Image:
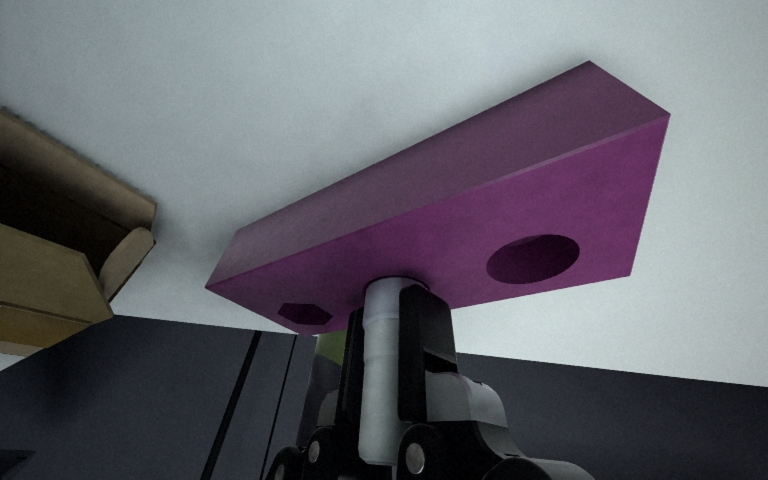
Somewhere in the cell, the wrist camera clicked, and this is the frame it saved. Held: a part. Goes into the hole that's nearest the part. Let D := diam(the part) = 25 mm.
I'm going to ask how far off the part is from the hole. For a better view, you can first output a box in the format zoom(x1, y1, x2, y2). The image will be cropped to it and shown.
zoom(200, 120, 560, 480)
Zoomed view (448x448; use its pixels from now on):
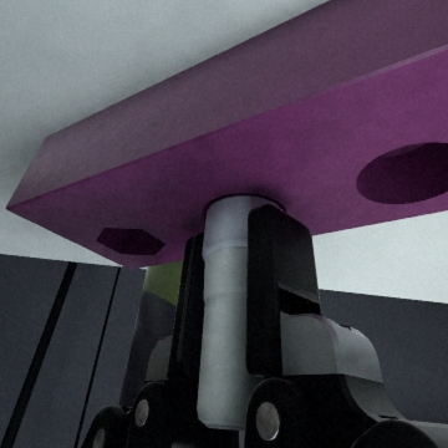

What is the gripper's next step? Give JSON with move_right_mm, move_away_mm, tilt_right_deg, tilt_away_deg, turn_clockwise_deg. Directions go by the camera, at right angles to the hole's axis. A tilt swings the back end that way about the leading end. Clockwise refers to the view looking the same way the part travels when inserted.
{"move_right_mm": -0.5, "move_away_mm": 4.5, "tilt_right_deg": 1, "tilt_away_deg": 0, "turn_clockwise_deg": 0}
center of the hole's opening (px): (244, 216)
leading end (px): (245, 216)
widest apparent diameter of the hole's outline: 85 px
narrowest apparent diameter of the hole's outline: 42 px
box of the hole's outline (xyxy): [202, 193, 286, 235]
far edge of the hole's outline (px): (244, 235)
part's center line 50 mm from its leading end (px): (239, 419)
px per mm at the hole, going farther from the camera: 1.5
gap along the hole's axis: 3 mm
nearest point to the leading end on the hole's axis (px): (244, 222)
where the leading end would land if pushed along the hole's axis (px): (245, 209)
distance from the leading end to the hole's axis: 5 mm
